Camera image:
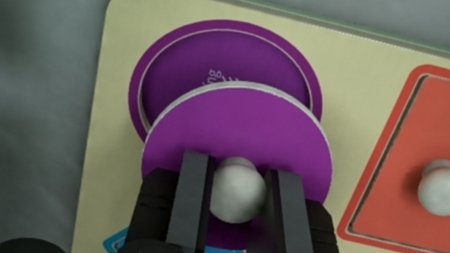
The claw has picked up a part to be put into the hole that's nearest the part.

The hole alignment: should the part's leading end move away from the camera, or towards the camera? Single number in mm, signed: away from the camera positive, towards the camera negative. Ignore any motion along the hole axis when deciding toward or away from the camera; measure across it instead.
0.7
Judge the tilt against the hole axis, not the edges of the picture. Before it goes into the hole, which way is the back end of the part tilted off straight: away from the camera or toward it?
The back end is tilted 7° toward the camera.
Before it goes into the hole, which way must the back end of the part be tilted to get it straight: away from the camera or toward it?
The back end must be tilted 7° away from the camera.
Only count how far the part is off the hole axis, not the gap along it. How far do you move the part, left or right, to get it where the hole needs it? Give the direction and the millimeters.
4.4 mm left
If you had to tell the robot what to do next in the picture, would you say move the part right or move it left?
I'd say move it left.
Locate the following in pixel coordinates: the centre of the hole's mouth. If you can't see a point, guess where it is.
(224, 108)
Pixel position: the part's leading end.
(236, 166)
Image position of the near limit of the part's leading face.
(246, 80)
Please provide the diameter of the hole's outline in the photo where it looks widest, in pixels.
172 px
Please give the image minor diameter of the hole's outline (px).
143 px
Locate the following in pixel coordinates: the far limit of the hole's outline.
(217, 174)
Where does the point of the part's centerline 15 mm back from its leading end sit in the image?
(235, 204)
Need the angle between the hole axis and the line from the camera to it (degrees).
34 degrees
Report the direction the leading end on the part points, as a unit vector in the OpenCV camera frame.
[0.04, -0.51, 0.86]
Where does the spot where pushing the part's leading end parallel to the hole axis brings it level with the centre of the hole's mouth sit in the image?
(242, 107)
